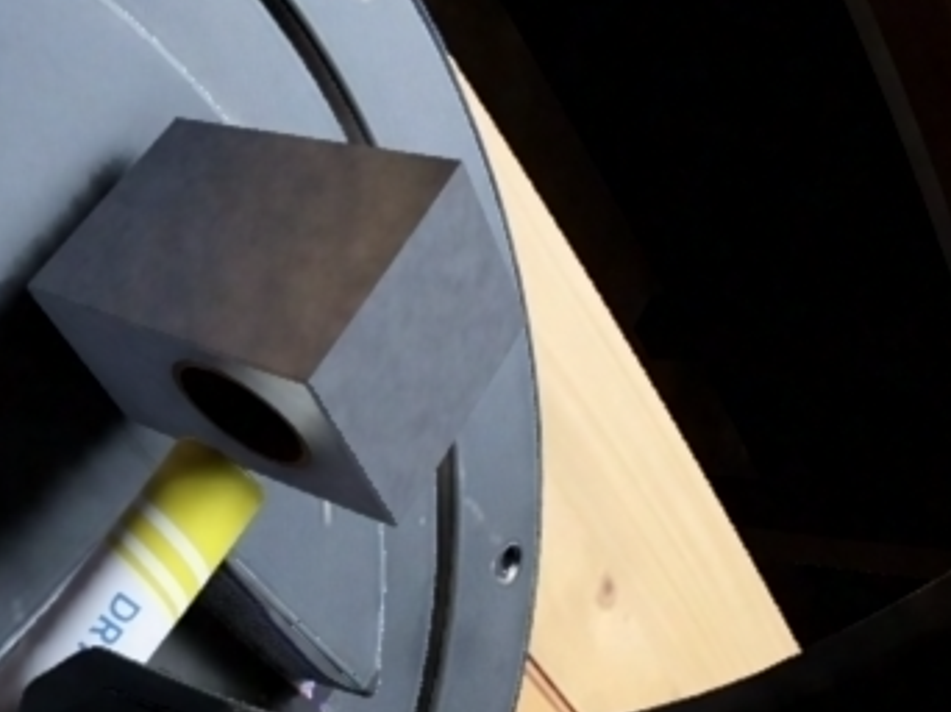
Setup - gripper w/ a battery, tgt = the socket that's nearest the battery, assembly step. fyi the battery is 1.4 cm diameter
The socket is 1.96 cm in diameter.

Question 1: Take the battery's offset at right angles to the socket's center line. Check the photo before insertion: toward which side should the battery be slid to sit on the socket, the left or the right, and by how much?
The left, 2.2 mm
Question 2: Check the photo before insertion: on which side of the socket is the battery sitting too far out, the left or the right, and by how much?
The right, 2.2 mm
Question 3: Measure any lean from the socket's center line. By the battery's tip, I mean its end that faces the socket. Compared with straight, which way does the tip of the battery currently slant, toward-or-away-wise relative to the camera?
Toward the camera
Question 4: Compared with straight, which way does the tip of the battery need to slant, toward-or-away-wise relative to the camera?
Away from the camera
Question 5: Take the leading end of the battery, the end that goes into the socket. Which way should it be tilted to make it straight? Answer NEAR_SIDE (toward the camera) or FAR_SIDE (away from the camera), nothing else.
FAR_SIDE
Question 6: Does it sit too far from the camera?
Yes.
